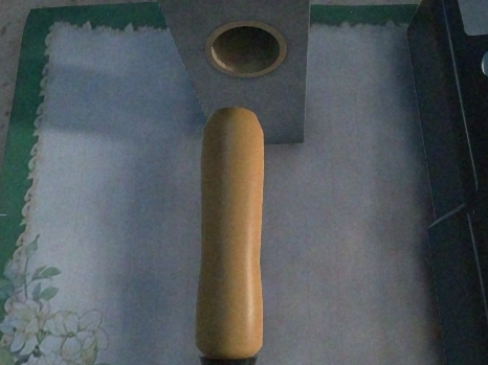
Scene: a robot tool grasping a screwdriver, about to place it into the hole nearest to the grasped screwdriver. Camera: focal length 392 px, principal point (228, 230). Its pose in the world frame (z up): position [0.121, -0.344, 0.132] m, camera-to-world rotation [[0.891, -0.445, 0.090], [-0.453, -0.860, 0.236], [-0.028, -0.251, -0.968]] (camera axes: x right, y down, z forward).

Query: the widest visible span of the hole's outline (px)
68 px
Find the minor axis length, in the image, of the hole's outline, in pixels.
47 px
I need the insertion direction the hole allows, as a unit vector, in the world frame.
[0.48, 0.88, 0.00]
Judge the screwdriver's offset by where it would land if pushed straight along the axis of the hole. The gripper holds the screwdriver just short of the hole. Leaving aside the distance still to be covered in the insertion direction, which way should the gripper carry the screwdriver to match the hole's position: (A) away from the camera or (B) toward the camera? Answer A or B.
B
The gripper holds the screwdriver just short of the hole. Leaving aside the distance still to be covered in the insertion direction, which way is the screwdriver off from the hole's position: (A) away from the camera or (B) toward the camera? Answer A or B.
A
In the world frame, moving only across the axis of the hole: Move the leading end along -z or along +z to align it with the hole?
+z
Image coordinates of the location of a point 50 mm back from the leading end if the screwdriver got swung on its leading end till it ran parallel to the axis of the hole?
(226, 331)
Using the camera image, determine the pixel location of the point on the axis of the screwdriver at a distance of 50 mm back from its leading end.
(228, 330)
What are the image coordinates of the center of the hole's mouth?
(245, 51)
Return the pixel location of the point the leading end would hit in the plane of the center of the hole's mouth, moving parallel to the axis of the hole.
(234, 69)
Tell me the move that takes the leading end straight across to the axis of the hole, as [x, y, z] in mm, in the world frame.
[2.4, -1.3, 6.3]
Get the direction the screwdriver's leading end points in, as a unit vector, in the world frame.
[0.47, 0.88, 0.10]
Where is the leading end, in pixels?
(232, 114)
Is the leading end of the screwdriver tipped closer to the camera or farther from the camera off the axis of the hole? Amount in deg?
closer, 5°
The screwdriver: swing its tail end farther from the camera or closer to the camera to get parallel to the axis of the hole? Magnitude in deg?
closer, 5°
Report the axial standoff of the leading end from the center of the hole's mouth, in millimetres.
12 mm
